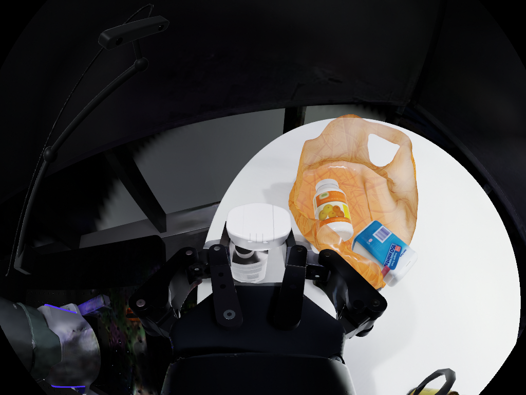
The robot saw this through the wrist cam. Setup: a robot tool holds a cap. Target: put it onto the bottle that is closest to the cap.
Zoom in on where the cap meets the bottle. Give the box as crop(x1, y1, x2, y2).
crop(210, 190, 310, 290)
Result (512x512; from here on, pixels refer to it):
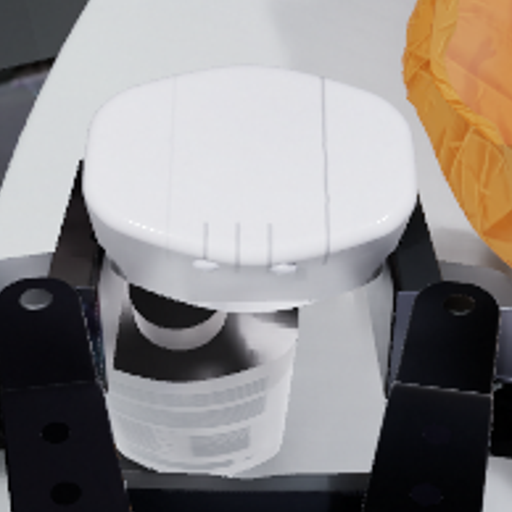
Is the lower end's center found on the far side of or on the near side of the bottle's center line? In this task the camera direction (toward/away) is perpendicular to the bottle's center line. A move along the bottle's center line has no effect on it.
Near side
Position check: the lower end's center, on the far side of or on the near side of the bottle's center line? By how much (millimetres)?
Near side, 2.5 mm
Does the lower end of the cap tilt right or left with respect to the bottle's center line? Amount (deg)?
Left, 1°
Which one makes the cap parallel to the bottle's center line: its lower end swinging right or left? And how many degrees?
Right, 1°
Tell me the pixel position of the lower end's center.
[247, 218]
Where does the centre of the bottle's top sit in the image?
[177, 283]
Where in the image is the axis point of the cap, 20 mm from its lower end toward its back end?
[251, 159]
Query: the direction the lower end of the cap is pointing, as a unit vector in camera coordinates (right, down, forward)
[-0.05, 0.56, 0.83]
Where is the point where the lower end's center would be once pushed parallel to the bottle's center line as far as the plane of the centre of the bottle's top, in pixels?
[245, 292]
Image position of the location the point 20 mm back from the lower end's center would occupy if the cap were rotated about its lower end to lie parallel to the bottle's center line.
[248, 155]
